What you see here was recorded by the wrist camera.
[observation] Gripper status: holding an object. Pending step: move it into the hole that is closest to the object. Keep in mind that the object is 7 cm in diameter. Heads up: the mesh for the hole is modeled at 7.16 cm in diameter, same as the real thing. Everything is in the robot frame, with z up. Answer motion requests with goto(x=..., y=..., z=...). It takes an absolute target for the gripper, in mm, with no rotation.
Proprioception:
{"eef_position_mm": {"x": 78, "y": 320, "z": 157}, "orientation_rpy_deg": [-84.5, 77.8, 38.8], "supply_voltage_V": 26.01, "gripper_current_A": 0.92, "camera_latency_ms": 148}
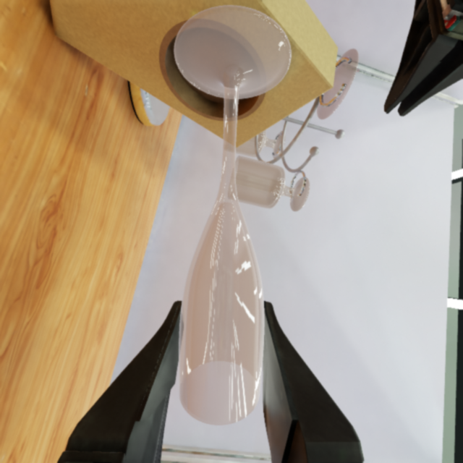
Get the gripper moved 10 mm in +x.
goto(x=88, y=320, z=157)
